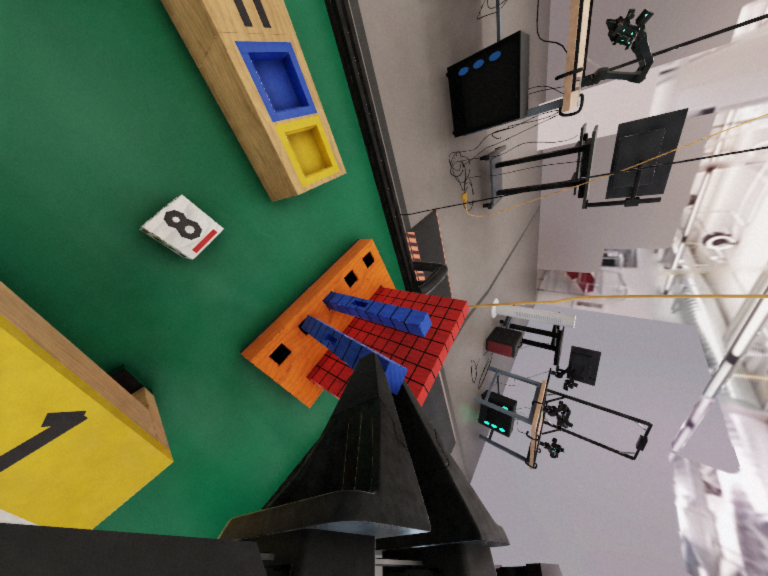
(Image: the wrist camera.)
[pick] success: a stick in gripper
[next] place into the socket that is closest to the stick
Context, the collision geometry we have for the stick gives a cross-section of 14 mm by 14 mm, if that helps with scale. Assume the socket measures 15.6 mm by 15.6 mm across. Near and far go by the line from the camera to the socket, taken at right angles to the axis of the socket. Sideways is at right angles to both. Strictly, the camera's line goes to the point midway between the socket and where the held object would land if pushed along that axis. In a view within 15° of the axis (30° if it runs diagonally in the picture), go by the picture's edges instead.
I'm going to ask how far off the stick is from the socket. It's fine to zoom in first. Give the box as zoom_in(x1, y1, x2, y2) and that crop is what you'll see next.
zoom_in(270, 270, 370, 370)
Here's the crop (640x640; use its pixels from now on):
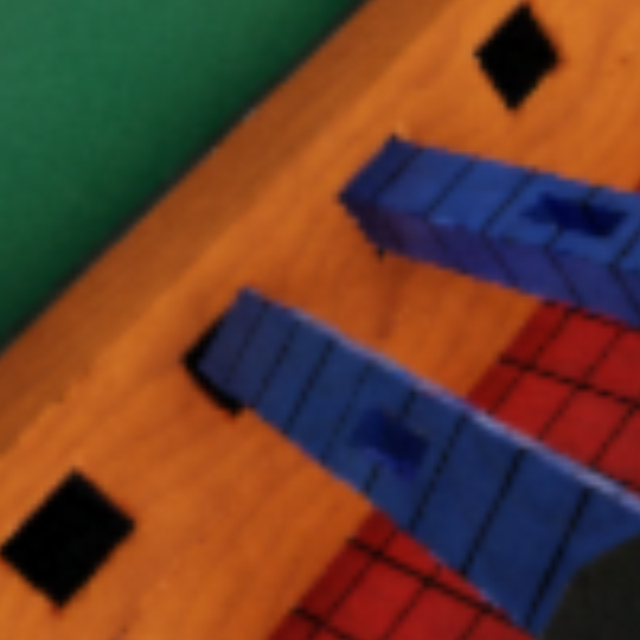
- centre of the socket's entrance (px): [244, 354]
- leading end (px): [259, 343]
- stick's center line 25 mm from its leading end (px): [312, 378]
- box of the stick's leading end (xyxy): [197, 284, 319, 401]
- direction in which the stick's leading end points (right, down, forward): [-0.56, -0.07, 0.83]
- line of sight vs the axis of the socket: 35.4°
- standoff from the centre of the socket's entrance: 4.7 mm

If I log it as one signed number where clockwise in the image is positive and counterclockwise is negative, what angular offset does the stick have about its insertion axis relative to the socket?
-21.5°

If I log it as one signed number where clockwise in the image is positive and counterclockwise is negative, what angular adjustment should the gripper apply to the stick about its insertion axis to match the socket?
21.5°

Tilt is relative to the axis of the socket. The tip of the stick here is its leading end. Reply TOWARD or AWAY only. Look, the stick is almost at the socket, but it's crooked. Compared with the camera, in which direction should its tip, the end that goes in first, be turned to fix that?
TOWARD

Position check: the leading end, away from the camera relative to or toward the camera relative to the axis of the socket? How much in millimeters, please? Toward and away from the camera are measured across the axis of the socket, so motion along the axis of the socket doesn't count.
1.7 mm toward
